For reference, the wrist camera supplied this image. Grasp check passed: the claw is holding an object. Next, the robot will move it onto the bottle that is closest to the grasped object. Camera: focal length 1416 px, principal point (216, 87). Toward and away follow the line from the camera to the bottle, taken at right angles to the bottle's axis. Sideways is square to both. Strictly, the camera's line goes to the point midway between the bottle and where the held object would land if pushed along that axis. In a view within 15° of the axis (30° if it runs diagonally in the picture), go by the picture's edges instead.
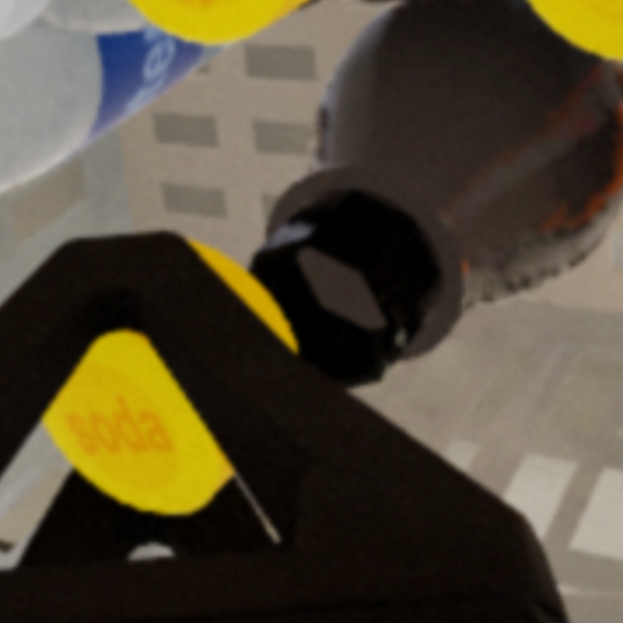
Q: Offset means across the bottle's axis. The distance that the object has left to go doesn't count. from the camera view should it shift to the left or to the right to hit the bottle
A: to the right
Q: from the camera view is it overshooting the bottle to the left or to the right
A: to the left
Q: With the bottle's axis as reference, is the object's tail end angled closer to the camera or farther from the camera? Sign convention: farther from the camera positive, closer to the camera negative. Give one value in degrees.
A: 9.8
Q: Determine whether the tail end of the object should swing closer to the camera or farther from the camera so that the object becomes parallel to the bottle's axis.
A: closer
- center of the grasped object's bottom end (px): (205, 331)
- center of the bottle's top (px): (317, 317)
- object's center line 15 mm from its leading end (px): (134, 404)
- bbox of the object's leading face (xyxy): [117, 236, 301, 422]
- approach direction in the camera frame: [0.47, -0.34, 0.81]
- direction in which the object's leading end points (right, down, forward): [0.55, -0.44, 0.71]
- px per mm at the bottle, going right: 7.7
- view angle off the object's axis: 52.0°
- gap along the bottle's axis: 14 mm
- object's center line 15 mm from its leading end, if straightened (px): (143, 393)
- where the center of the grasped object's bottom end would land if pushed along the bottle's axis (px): (256, 281)
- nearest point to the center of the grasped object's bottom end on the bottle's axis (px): (269, 371)
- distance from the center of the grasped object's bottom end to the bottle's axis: 9 mm
